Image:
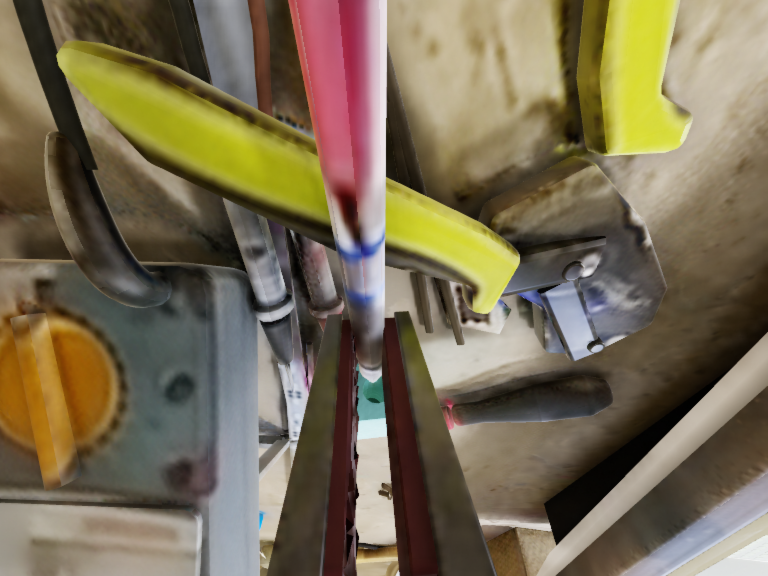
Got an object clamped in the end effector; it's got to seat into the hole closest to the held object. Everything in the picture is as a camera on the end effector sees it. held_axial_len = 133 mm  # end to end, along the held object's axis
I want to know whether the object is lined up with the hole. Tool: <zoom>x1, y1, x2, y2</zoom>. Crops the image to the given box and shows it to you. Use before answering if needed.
<zoom>320, 350, 420, 450</zoom>
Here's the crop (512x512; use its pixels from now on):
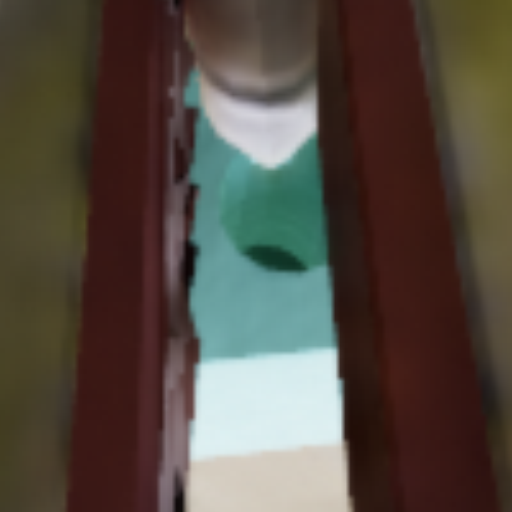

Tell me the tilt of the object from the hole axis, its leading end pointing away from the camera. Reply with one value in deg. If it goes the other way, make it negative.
-0.4

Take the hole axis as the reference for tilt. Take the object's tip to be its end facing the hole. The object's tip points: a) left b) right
b

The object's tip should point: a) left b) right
a

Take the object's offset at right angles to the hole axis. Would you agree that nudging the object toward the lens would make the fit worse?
No

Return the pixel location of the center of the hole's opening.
(290, 200)

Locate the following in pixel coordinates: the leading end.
(271, 153)

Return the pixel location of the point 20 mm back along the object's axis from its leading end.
(260, 31)

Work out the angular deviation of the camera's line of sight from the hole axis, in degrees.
15.3°

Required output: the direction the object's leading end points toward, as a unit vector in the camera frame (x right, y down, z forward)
[0.00, 0.60, 0.80]

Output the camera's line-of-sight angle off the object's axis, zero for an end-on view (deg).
18.2°

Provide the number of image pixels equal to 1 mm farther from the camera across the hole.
15.1

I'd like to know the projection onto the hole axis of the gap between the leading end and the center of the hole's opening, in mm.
5.9 mm

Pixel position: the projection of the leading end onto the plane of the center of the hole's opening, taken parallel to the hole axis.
(265, 179)
